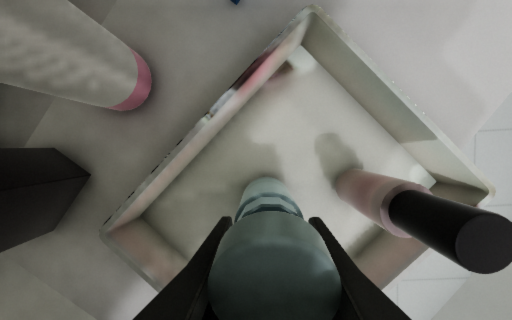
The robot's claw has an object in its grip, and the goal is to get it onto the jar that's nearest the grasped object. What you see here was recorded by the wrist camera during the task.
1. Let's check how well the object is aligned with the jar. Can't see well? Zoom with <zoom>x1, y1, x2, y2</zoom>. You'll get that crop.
<zoom>170, 130, 360, 320</zoom>
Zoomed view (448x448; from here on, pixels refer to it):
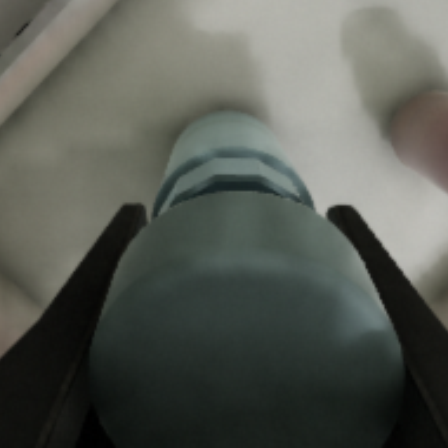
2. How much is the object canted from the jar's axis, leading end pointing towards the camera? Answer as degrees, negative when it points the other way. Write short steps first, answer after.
Leading end at (239, 302)
10 mm back along its center line: (242, 354)
If it were straight, that would be at (243, 343)
The difference has a component of 11.3 px further from the camera
At about 6.67 px/mm, that's 11.3 / 6.67 = 1.7 mm
Its tail end leans asin(1.7 / 10) = 10° that way, so its leading end points nearer to the camera
Answer: 10
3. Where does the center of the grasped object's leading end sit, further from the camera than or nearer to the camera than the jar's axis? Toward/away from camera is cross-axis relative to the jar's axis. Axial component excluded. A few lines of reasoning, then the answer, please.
Leading end at (239, 302), jar at (236, 257)
Gap along the axis ≈ 19.2 mm
Pushed straight on, it lands at (234, 247)
Its miss has a component of 10.4 px nearer to the camera
Scale that way ≈ 4.67 px/mm
Offset = 10.4 / 4.67 = 2.2 mm
Answer: nearer
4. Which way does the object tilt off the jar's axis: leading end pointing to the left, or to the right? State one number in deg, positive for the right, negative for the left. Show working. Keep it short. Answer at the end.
Leading end at (239, 302)
10 mm back along its center line: (242, 354)
If it were straight, that would be at (243, 343)
The difference has a component of 2.5 px to the left
At about 7.01 px/mm, that's 2.5 / 7.01 = 0.4 mm
Its tail end leans asin(0.4 / 10) = 2° that way, so its leading end points to the right
Answer: 2
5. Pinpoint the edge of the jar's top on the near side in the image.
(228, 173)
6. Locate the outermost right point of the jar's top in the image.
(323, 250)
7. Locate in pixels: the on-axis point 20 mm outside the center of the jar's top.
(243, 318)
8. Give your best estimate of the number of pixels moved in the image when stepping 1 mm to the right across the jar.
4.8
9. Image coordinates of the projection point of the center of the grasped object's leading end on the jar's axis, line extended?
(242, 314)
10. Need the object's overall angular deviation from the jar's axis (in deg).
10 deg
